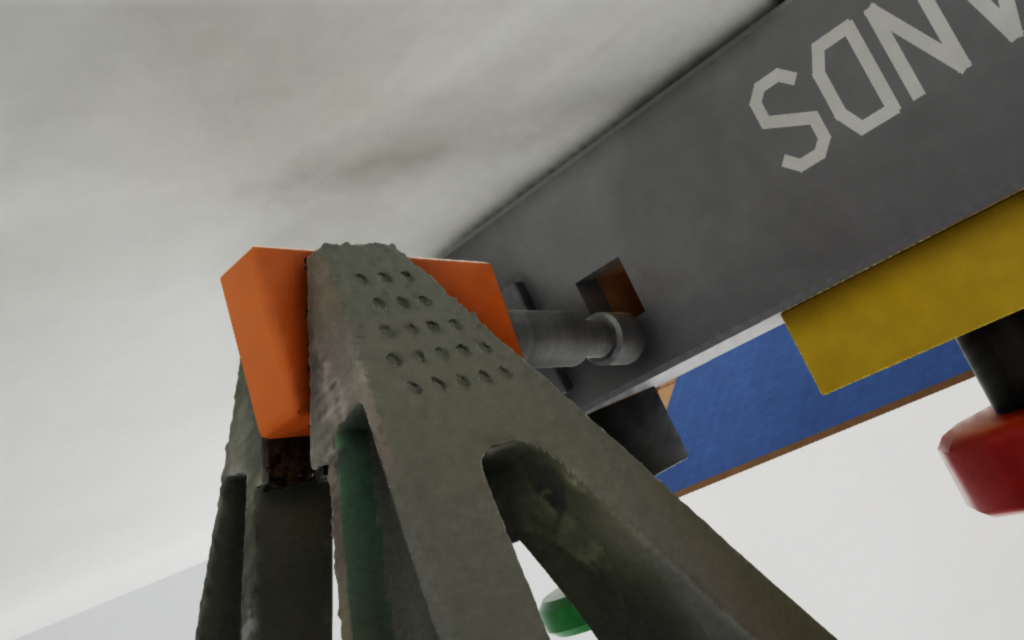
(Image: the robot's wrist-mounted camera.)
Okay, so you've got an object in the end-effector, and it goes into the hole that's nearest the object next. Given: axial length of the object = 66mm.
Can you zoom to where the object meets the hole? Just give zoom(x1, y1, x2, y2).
zoom(480, 180, 760, 460)
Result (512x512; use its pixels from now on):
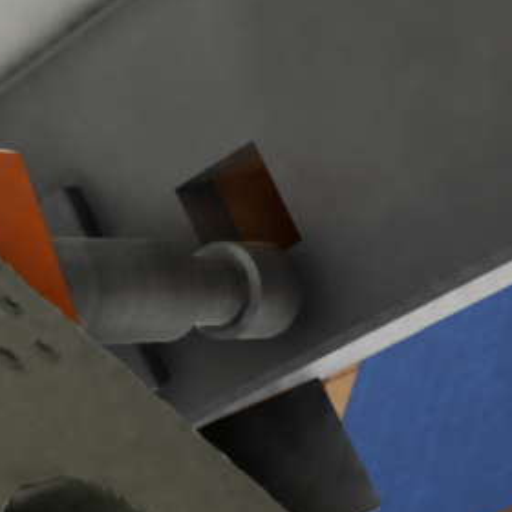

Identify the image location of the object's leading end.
[266, 290]

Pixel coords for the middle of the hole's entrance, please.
[237, 213]

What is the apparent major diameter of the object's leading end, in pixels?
95 px

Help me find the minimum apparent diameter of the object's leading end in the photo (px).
77 px

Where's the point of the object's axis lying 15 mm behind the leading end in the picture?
[151, 290]

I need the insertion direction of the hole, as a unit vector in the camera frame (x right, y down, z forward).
[0.63, -0.16, 0.76]

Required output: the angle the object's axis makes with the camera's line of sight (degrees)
36.5°

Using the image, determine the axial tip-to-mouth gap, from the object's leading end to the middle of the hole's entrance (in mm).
1.0 mm

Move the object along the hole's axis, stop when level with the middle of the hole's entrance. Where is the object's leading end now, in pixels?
[273, 287]

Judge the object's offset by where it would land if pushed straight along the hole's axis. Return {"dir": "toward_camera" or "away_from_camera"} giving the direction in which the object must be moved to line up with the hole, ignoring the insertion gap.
{"dir": "away_from_camera"}

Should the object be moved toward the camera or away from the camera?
away from the camera

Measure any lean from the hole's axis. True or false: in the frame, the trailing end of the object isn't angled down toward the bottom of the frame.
True

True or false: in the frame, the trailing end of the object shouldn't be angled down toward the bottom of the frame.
False

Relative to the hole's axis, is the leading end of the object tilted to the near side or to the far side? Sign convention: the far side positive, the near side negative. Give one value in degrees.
-1.1

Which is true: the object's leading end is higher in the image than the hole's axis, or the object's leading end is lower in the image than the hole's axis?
Lower

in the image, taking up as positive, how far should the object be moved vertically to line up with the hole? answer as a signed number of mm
+6.9 mm
